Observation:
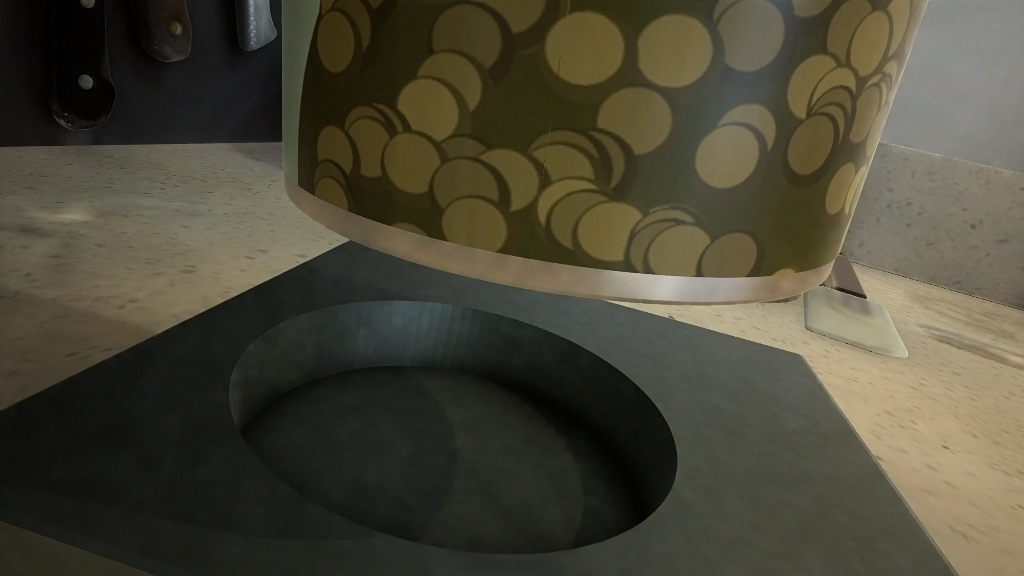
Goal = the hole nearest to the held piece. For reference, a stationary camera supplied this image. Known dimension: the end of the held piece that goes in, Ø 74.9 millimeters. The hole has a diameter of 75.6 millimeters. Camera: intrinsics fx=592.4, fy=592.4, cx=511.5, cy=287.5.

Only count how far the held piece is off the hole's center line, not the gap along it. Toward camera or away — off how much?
5.9 mm toward the camera.

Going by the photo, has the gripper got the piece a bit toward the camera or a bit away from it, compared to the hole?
A bit toward the camera, 5.9 mm.

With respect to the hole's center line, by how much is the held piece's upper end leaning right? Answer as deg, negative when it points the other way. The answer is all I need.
-4.9

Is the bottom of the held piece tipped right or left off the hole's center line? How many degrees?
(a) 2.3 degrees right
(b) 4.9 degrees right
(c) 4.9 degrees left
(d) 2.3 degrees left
b

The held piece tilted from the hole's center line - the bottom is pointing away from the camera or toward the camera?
away
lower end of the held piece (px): (555, 203)
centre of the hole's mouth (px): (465, 388)
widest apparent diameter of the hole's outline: 455 px
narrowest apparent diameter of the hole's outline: 238 px
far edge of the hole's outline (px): (489, 312)

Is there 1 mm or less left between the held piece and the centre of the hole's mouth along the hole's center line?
no
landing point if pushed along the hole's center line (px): (501, 414)
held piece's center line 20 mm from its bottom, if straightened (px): (591, 61)
